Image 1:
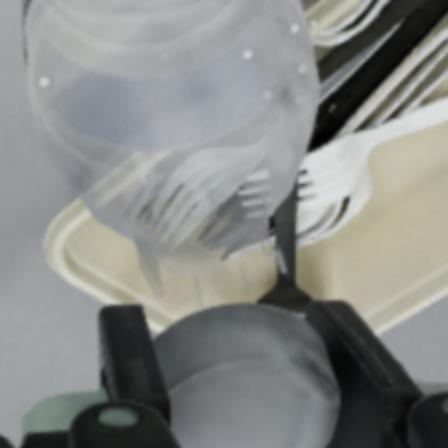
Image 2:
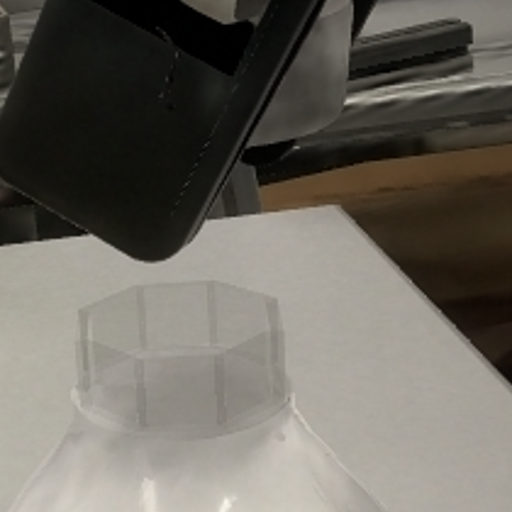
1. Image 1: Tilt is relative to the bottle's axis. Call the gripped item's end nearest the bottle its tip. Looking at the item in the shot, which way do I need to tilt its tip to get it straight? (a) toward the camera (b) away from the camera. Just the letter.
a
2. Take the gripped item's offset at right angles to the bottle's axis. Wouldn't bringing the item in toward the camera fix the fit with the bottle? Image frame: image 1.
No
